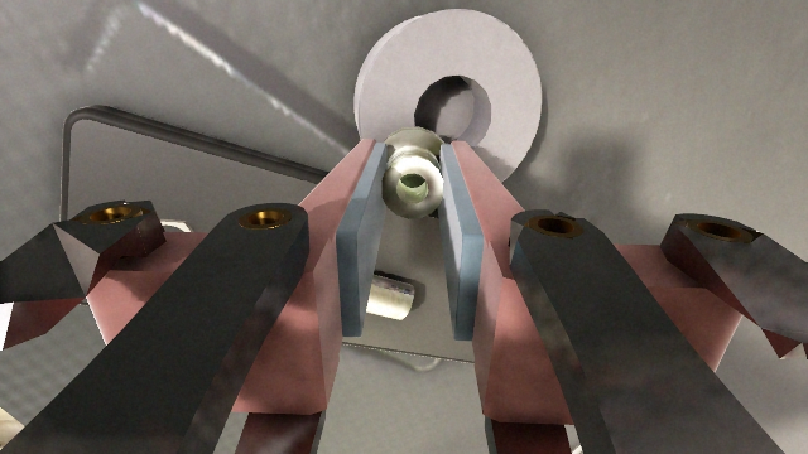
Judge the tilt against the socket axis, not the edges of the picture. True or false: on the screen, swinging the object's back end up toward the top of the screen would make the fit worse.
True
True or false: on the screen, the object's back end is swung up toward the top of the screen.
True
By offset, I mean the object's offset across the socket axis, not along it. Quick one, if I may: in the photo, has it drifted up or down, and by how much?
Down, 13.8 mm
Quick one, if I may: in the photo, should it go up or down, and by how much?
Up, 13.8 mm
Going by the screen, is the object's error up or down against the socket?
The error is down on the screen.
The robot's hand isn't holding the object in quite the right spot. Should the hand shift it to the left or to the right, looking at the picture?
It should shift it to the right.
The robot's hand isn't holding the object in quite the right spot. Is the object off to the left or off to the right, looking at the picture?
It's off to the left.
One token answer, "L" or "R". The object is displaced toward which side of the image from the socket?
L
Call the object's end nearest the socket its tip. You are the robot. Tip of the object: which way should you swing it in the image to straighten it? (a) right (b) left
b
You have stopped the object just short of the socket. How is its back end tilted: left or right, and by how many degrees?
Left, 11°
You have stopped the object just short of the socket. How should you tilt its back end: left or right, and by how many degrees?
Right, 11°
